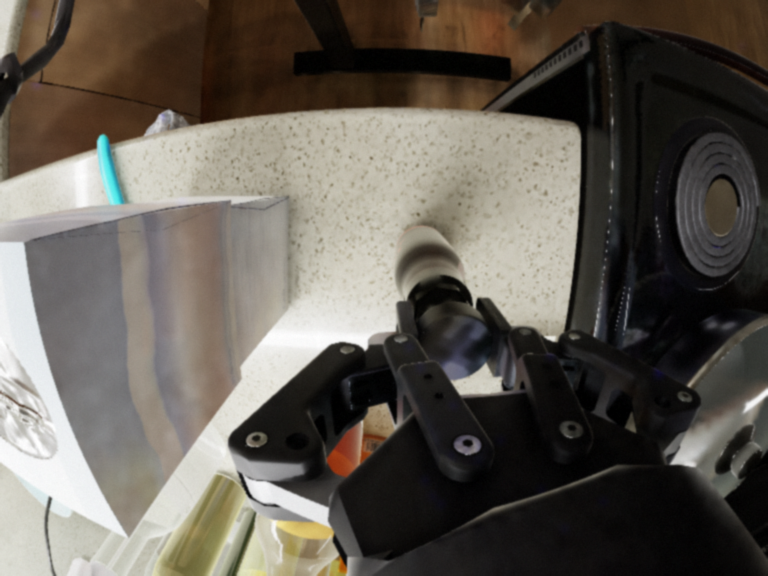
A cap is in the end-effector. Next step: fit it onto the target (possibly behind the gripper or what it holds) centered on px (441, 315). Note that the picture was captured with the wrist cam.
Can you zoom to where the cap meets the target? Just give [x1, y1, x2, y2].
[390, 280, 510, 400]
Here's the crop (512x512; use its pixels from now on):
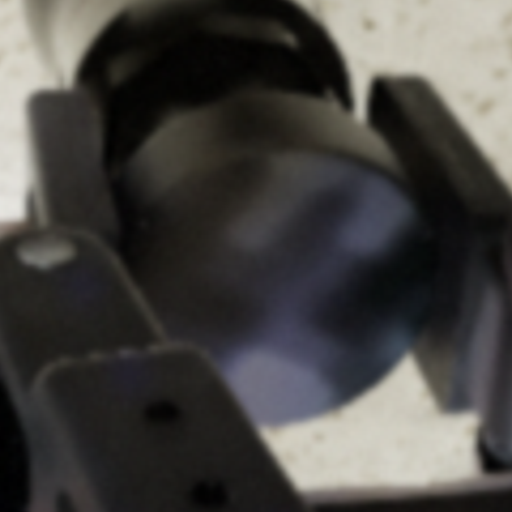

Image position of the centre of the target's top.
(221, 150)

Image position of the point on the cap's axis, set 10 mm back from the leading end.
(273, 286)

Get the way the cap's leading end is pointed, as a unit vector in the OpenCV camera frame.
[-0.03, -0.40, 0.91]

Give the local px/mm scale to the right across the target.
9.5

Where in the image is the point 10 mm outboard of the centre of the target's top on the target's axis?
(232, 185)

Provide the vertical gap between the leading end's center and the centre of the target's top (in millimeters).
9.1 mm

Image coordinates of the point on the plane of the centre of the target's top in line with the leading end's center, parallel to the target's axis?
(243, 198)

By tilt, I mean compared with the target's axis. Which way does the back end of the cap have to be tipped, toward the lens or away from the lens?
Toward the lens

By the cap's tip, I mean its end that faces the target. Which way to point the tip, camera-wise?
Away from the camera.

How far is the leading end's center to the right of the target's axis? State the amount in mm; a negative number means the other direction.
0.7

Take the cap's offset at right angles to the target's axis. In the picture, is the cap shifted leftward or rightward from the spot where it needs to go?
It's shifted rightward.

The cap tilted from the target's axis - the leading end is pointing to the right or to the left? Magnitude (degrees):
left, 1°

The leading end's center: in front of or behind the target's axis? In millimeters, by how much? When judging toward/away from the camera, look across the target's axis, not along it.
behind, 6.1 mm

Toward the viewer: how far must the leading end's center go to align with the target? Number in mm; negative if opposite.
6.1
